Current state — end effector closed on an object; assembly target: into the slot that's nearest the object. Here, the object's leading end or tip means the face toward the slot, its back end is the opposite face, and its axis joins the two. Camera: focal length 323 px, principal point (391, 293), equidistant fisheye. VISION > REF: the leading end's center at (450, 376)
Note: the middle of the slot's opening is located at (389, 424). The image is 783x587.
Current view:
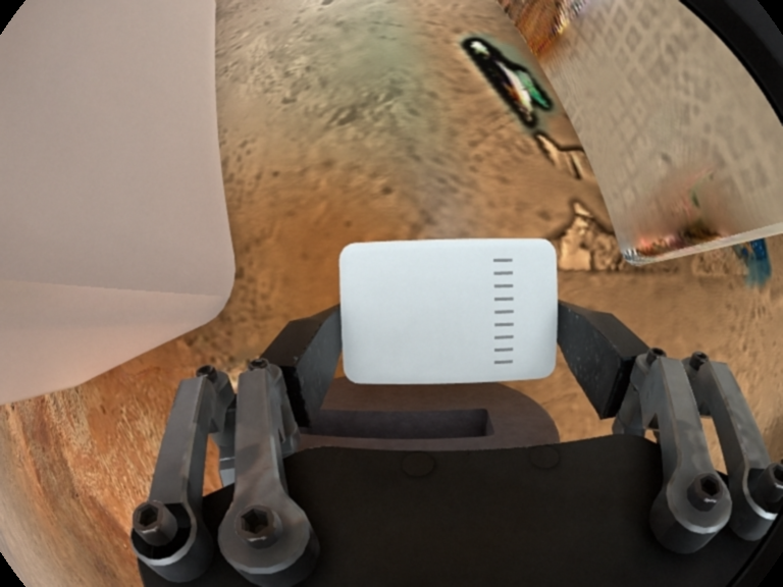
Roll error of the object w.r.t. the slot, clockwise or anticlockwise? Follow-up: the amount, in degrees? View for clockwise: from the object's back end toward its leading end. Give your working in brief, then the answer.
Across its leading end, its midline runs from (354, 376) to (542, 372)
Matched to the slot, that would run from (355, 376) to (542, 372)
So it's rolled about 1° anticlockwise
Final answer: anticlockwise, 1°

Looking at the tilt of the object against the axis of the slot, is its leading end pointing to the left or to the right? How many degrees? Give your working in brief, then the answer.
Leading end at (450, 376)
50 mm back along its center line: (448, 247)
If it were straight, that would be at (445, 246)
The difference has a component of 3.2 px to the right
At about 2.65 px/mm, that's 3.2 / 2.65 = 1.2 mm
Its back end leans asin(1.2 / 50) = 1° that way, so its leading end points to the left
Final answer: left, 1°

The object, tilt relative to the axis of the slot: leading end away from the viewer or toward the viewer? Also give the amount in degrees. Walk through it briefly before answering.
If it were straight, the object would be seen about 69° from end-on
It's seen about 73° from end-on
Its back end leans 73 - 69 = 4° away from the viewer, so its leading end points toward the viewer
Final answer: toward, 4°
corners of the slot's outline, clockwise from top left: (305, 408), (486, 408), (495, 435), (284, 432)
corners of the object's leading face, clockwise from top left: (360, 370), (534, 365), (551, 379), (348, 384)
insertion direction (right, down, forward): [0.06, 0.99, 0.10]
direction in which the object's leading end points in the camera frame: [0.03, 1.00, 0.03]
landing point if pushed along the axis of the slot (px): (450, 417)
